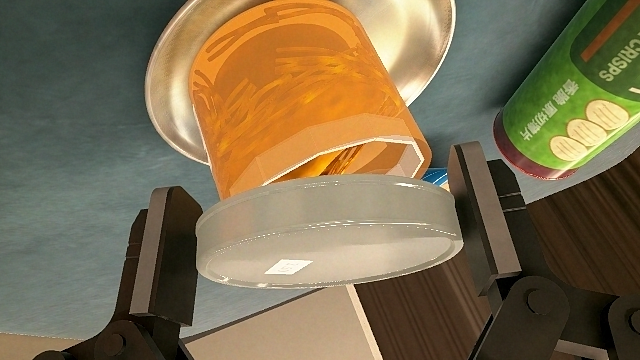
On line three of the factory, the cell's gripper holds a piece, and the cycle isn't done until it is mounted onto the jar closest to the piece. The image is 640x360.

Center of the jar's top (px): (333, 197)
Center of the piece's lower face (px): (327, 226)
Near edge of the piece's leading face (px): (304, 177)
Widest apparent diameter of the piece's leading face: 260 px
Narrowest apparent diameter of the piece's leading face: 81 px
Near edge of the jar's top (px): (318, 154)
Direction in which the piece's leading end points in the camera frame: [-0.08, -0.91, 0.40]
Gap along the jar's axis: 16.3 mm
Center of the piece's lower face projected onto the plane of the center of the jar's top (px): (311, 185)
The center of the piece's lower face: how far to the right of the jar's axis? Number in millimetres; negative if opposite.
-5.8
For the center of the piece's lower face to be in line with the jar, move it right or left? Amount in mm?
Right, 5.8 mm
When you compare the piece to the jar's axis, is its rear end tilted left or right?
Left
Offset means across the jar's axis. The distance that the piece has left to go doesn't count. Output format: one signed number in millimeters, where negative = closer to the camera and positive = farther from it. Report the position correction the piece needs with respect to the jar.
18.9
